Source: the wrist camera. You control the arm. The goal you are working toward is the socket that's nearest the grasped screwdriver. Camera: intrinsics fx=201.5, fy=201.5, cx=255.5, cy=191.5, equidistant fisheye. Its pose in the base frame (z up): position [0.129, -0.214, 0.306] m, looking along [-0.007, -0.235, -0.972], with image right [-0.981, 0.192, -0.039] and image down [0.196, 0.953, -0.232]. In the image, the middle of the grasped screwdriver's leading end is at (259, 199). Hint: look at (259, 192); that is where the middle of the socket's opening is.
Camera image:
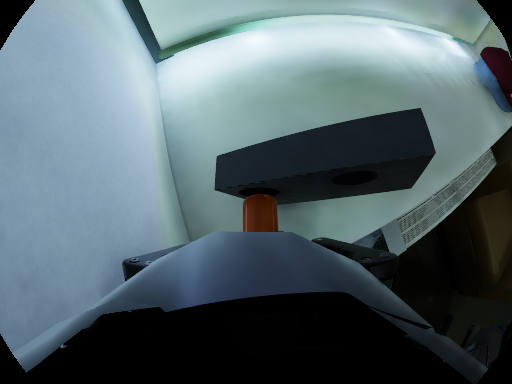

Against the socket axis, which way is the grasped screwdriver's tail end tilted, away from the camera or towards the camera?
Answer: towards

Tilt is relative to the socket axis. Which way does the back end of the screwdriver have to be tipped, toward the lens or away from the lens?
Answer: Away from the lens

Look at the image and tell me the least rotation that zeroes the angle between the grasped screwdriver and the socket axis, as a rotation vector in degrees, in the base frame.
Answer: [-11, 2, -1]

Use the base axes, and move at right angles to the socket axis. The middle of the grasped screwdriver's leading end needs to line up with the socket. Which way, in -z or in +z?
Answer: +z

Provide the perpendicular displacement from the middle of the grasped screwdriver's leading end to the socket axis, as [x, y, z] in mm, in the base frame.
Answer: [0.1, 0.0, 11.4]
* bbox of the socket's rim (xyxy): [238, 187, 279, 197]
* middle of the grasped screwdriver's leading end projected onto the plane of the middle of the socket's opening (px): (259, 195)

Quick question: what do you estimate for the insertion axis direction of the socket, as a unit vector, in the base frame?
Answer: [-0.19, -0.98, 0.00]

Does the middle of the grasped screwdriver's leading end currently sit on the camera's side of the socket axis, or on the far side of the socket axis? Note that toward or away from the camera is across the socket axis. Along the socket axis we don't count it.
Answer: far side
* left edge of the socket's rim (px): (238, 192)
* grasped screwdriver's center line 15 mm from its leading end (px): (260, 215)
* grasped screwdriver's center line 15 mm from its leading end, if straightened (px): (259, 215)
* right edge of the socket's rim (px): (279, 192)
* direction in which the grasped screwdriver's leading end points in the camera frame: [-0.01, -0.91, 0.42]
